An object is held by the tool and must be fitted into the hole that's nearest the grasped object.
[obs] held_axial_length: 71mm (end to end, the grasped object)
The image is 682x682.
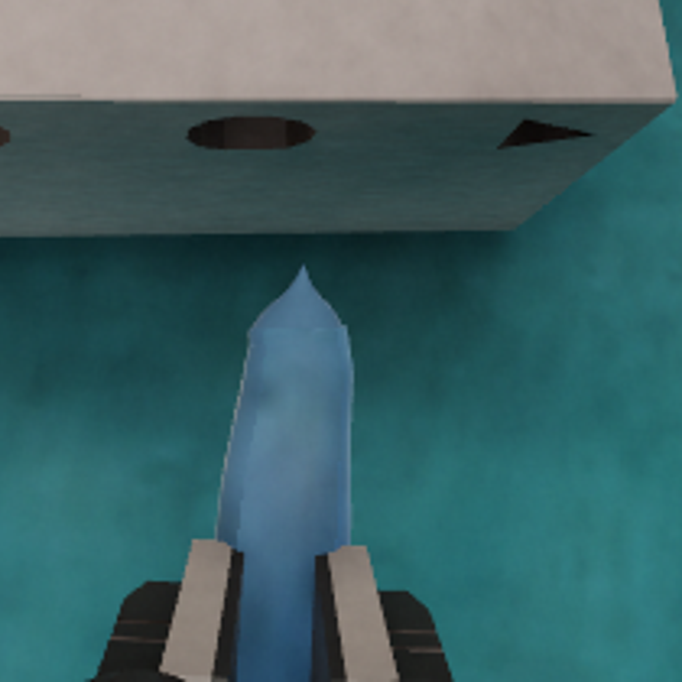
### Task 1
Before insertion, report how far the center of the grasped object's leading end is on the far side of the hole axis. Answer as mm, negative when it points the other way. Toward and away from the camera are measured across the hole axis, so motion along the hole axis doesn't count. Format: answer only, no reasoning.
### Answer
0
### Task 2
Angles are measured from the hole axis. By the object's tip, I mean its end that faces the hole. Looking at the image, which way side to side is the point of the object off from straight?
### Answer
Right
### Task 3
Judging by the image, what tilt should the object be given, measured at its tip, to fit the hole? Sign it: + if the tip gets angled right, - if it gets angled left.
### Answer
-6°
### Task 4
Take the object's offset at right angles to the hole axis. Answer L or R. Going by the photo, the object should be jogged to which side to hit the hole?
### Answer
L
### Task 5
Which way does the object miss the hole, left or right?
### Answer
right
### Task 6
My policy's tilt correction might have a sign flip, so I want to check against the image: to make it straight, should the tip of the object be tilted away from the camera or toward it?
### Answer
The tip should be tilted away from the camera.
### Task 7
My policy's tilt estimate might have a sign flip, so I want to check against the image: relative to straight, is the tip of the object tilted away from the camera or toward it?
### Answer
The tip is tilted toward the camera.
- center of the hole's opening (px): (251, 134)
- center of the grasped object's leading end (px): (304, 263)
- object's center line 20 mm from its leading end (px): (291, 421)
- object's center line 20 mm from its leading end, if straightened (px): (307, 422)
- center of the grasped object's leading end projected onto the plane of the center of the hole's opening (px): (300, 134)
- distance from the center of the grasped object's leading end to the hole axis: 7 mm
